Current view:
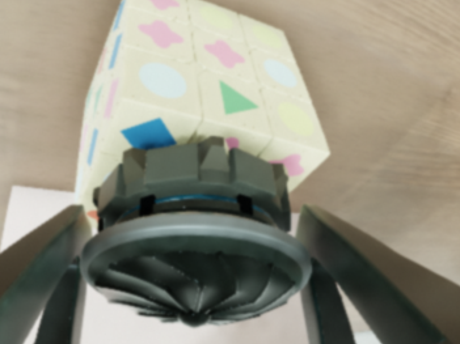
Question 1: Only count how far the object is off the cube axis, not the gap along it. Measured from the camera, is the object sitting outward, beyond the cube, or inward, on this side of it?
Inward
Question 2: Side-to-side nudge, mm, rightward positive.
-1 mm
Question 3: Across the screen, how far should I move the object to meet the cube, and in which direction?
1 mm to the left
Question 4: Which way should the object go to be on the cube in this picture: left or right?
left
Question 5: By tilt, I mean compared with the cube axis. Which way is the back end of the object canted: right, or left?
It's canted left.
